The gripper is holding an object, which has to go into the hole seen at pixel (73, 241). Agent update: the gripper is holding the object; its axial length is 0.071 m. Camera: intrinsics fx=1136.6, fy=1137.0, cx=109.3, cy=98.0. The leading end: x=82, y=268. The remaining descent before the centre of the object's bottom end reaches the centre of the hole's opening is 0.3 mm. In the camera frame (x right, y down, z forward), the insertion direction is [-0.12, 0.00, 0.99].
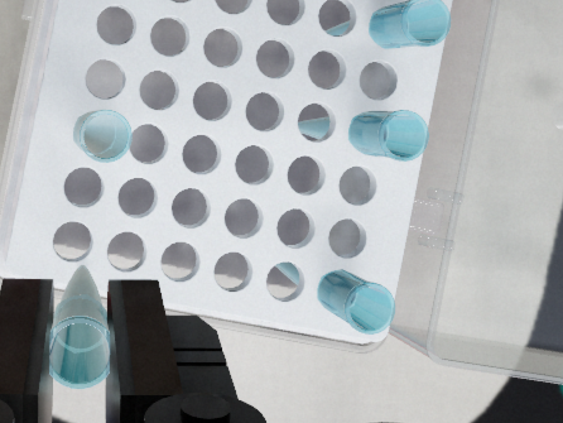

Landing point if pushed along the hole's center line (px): x=82, y=268
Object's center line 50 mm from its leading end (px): x=80, y=320
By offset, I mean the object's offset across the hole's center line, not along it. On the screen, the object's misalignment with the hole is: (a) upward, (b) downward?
(b) downward
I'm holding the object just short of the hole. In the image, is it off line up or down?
down
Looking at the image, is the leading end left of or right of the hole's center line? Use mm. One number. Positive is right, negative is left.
1.8
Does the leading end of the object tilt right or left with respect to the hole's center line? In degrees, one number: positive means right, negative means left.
6
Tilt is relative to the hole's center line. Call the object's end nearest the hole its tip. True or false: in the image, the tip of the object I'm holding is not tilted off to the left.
True
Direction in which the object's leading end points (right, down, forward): [-0.02, 0.00, 1.00]
